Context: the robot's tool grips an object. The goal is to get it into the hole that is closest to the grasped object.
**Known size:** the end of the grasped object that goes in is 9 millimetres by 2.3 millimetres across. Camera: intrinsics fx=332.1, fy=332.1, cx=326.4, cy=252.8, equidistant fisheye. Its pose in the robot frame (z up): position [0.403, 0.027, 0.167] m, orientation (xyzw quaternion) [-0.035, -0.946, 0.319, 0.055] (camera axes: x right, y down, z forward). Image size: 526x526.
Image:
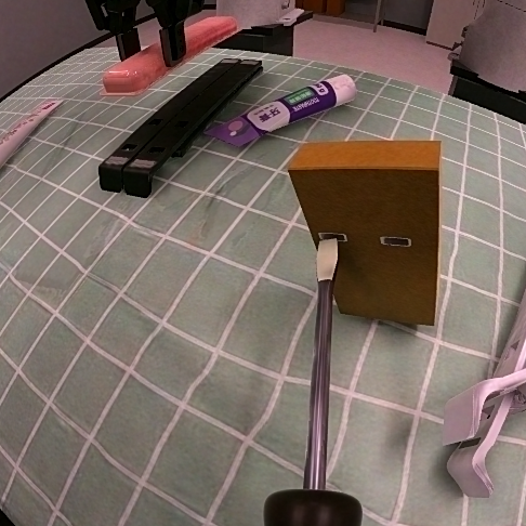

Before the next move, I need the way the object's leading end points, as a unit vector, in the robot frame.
[-0.15, -0.97, -0.19]

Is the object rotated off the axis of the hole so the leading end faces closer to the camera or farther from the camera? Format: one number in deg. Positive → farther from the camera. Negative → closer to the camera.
14

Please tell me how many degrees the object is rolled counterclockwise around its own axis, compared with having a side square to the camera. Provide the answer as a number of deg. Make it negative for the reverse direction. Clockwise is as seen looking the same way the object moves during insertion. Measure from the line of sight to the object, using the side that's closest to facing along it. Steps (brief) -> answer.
Across its leading end, its midline runs from (319, 241) to (337, 238)
Square to the camera, that would run from (319, 239) to (337, 240)
So it's rolled about 16° counterclockwise
So: 16

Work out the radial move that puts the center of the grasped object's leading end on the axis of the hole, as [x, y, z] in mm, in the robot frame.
[-1.2, 0.5, 0.3]

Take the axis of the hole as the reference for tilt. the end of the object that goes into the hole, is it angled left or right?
left
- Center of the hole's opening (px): (332, 237)
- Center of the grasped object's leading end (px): (328, 240)
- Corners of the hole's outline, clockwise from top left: (320, 233), (343, 234), (345, 241), (322, 239)
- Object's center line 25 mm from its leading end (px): (326, 282)
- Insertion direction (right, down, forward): [0.30, -0.74, 0.60]
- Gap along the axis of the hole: 2.3 mm
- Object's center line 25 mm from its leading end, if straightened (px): (308, 286)
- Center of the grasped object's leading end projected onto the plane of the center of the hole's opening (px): (329, 236)
